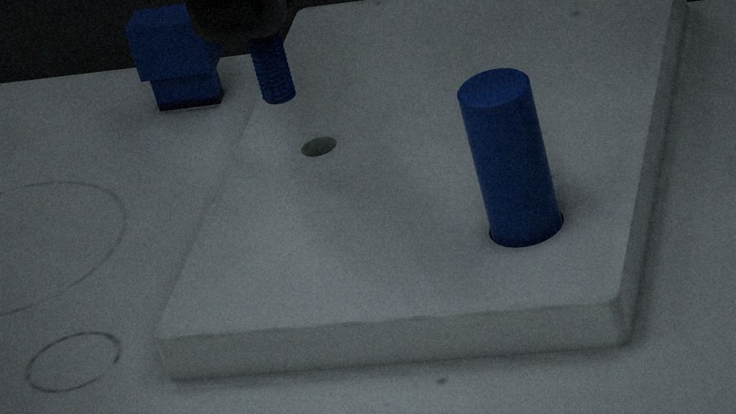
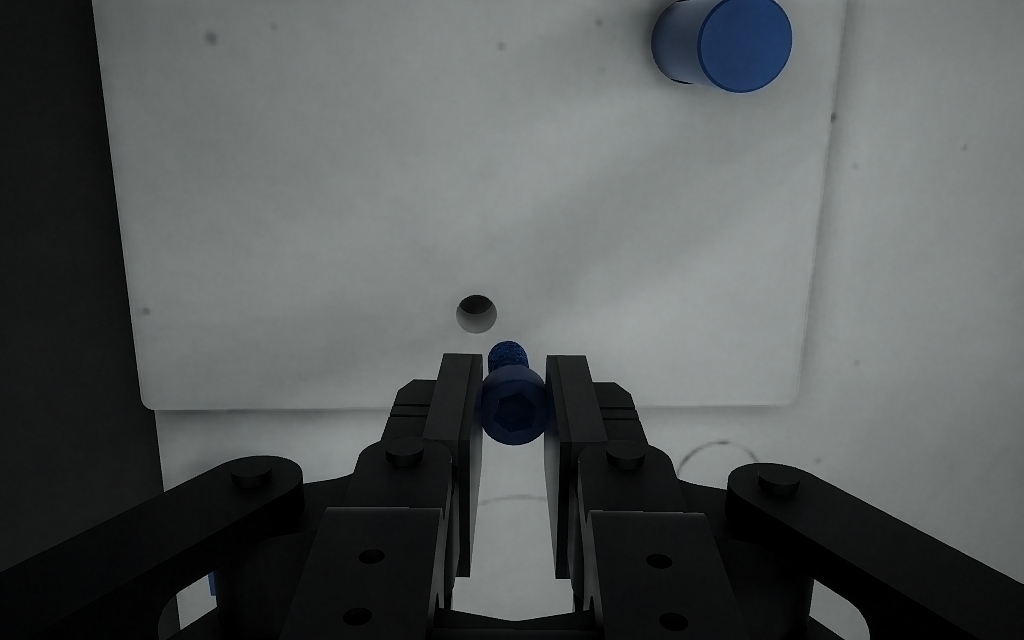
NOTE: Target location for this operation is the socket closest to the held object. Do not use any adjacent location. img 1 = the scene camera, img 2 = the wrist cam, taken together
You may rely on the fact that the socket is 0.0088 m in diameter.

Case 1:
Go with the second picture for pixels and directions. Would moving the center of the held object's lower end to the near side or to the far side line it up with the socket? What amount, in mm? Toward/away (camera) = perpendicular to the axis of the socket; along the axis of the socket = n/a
4.4 mm to the near side

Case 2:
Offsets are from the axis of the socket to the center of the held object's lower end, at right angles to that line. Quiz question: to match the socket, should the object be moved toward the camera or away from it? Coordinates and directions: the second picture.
Toward it

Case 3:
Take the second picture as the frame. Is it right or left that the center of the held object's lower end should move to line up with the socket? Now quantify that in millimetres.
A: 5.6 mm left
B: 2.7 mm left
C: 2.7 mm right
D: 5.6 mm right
A

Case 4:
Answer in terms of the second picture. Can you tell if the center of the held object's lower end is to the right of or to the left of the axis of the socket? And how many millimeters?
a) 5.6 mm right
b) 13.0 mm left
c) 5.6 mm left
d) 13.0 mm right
a

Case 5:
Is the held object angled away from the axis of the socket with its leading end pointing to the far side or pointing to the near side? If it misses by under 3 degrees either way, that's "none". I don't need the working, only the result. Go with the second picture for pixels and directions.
none

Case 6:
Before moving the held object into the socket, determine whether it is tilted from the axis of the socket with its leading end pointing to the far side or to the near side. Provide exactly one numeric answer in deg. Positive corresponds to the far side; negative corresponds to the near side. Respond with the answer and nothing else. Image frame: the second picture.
1
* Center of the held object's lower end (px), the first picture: (279, 96)
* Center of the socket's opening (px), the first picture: (318, 146)
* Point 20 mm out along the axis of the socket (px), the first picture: (298, 76)
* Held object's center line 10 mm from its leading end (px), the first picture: (269, 60)
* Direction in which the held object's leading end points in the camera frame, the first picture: [0.23, 0.83, 0.51]
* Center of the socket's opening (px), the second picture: (476, 314)
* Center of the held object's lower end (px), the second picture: (507, 359)
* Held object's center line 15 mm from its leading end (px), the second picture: (511, 386)
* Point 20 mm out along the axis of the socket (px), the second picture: (478, 344)
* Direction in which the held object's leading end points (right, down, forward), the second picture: [-0.05, -0.30, 0.95]
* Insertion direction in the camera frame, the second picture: [-0.06, -0.31, 0.95]
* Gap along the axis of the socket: 18.5 mm
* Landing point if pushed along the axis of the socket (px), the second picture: (503, 330)
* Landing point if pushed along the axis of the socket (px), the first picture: (299, 160)
